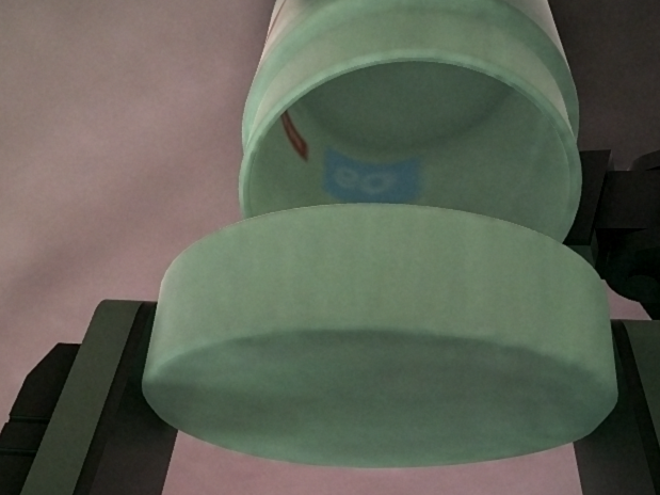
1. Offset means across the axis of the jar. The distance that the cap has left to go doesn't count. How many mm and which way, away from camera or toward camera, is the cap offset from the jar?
5.4 mm away from the camera.

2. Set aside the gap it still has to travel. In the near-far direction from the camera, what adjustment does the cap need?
Move it nearer the camera.

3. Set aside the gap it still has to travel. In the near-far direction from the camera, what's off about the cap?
It's too far from the camera.

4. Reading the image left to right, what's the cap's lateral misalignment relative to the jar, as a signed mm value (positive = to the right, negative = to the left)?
-3.5 mm

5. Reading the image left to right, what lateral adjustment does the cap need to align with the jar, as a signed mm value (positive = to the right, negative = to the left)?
+3.5 mm

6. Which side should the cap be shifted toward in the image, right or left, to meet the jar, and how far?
Right, 3.5 mm

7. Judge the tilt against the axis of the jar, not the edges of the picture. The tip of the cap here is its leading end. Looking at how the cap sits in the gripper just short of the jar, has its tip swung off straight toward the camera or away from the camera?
Its tip has swung 19° toward the camera.

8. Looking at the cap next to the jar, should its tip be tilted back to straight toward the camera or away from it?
Its tip should be tilted back away from the camera.
